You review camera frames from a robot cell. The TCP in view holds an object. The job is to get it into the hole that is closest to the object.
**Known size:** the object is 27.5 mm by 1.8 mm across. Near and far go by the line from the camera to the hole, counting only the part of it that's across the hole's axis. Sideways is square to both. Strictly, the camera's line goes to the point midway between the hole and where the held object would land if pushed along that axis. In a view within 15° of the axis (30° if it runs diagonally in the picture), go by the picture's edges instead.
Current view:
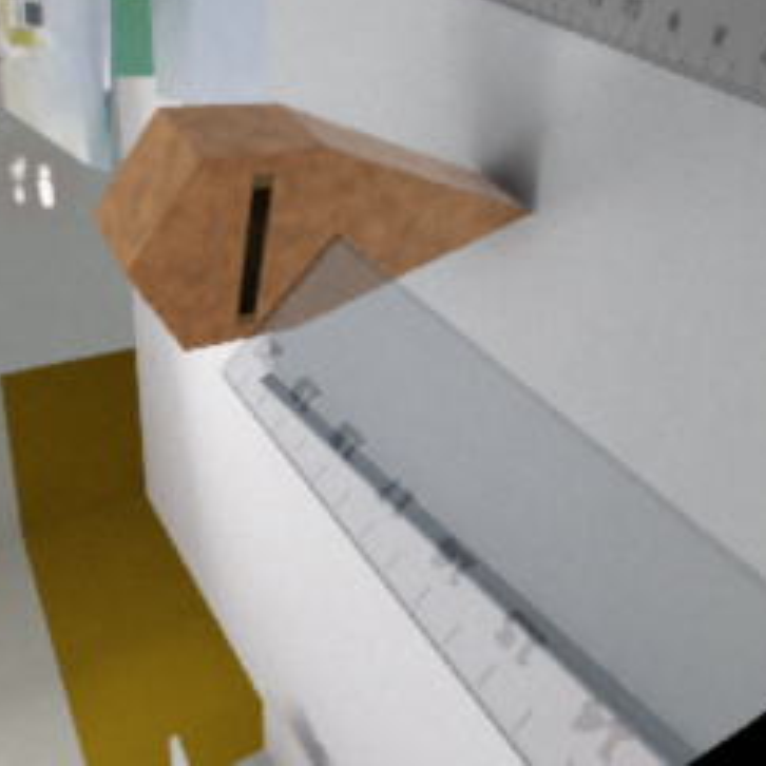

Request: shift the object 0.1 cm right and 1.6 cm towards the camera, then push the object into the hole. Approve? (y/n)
No. That move goes the wrong way. Tilt the object's back end 6° left, pivoting on its leading end. Roll it 41° counterclockwise, as seen from its back end. Shift the object 0.1 cm right and 1.6 cm away from the camera. Then guide it straight in.
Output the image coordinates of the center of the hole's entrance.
[253, 254]
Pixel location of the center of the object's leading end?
[280, 303]
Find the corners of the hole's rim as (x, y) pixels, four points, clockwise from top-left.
[253, 188], [271, 186], [254, 312], [237, 316]
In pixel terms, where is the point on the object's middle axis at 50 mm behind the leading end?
[524, 552]
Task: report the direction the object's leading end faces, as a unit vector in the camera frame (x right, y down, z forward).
[-0.58, -0.48, 0.66]
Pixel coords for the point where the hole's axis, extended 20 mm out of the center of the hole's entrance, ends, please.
[299, 314]
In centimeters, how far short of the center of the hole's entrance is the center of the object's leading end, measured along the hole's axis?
3.0 cm
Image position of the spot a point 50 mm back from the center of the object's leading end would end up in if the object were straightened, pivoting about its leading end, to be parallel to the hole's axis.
[489, 582]
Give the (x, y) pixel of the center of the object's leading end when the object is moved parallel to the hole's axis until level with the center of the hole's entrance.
[208, 206]
